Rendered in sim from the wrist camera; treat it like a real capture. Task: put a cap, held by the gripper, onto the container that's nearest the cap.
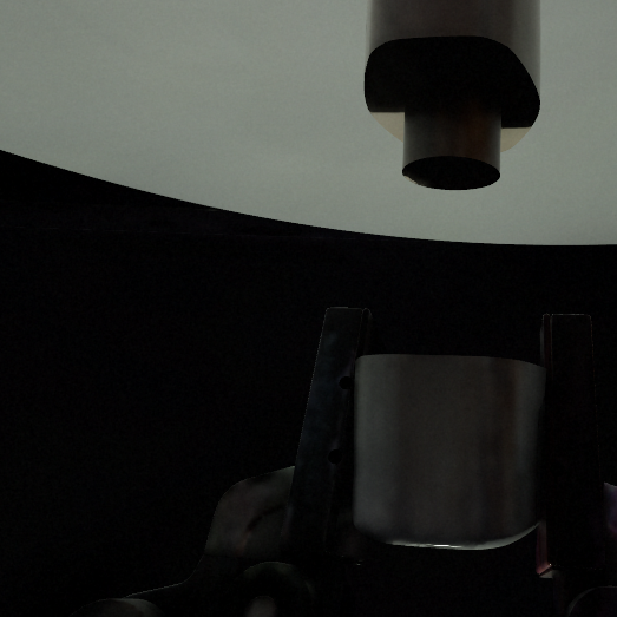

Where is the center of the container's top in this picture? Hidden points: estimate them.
(451, 175)
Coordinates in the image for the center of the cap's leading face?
(454, 369)
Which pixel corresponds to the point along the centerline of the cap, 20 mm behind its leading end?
(450, 494)
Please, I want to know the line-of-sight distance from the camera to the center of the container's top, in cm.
10.1 cm
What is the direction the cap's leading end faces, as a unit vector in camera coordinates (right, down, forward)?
[0.03, -0.98, 0.21]
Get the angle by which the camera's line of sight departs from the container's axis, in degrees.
70.9°
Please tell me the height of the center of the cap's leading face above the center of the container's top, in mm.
35 mm
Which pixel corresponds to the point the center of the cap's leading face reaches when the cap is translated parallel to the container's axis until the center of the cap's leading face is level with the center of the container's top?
(459, 166)
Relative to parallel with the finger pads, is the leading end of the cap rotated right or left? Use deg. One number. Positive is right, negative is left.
-0.2
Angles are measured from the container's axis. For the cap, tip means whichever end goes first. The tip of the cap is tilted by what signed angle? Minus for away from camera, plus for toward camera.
-6.2°
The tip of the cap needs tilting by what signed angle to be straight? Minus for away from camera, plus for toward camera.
+6.2°
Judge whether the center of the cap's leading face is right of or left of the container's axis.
right
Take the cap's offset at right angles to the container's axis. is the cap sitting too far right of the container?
yes
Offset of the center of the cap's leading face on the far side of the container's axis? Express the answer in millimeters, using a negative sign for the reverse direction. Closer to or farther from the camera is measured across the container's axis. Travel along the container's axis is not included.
-5
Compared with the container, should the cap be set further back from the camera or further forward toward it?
Further back
